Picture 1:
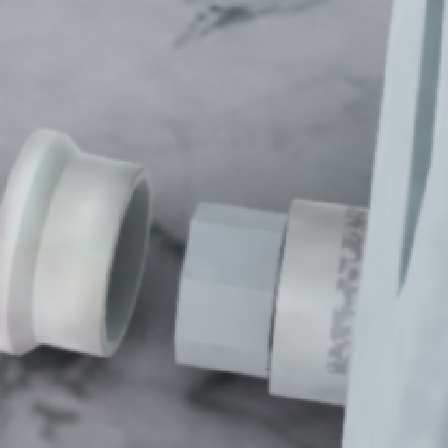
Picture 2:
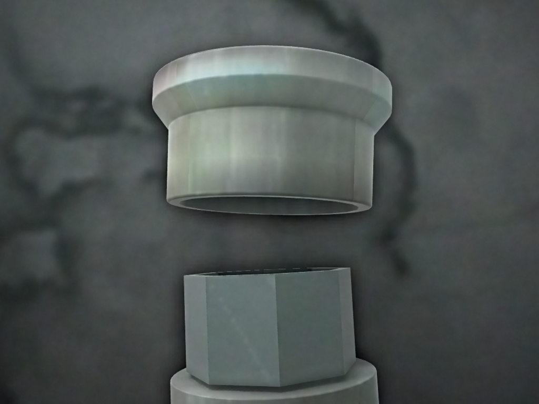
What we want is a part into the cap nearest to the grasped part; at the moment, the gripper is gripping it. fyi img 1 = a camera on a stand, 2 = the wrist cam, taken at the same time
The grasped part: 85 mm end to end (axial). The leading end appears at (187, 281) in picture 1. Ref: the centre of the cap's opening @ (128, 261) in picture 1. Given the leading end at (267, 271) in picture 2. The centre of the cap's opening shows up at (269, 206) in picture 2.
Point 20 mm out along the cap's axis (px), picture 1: (260, 289)
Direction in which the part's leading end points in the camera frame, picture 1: [-0.97, -0.12, 0.20]
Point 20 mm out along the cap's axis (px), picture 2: (265, 350)
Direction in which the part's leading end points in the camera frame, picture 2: [-0.05, -0.99, 0.11]
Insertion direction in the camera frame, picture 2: [0.03, -0.99, 0.10]
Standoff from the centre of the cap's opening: 9.1 mm
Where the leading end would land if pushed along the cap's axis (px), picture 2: (269, 207)
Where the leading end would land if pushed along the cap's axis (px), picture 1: (128, 268)
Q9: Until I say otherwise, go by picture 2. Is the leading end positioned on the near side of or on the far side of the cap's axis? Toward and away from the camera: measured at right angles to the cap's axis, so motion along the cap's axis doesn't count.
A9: Far side
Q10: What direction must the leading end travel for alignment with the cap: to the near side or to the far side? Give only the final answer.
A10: Near side
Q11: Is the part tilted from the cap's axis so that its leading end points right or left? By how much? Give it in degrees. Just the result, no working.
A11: 4.5° left
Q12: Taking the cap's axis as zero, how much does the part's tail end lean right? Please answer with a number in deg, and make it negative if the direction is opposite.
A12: 4.5
